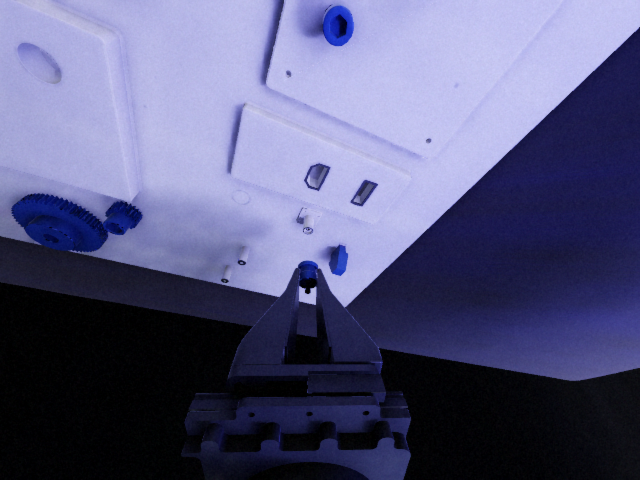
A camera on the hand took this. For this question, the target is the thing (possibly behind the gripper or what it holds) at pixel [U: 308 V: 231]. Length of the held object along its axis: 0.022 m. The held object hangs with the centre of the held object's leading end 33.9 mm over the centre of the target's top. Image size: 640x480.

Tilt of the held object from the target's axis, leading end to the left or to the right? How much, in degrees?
left, 1 deg
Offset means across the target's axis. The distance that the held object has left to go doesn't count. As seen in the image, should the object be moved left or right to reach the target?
Left
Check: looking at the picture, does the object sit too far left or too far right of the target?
Too far right
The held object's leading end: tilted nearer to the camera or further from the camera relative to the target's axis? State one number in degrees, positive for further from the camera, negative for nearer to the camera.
2
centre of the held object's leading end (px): [308, 266]
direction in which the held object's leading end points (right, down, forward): [-0.01, -0.72, 0.70]
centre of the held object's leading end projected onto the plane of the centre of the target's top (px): [310, 232]
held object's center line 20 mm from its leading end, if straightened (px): [306, 290]
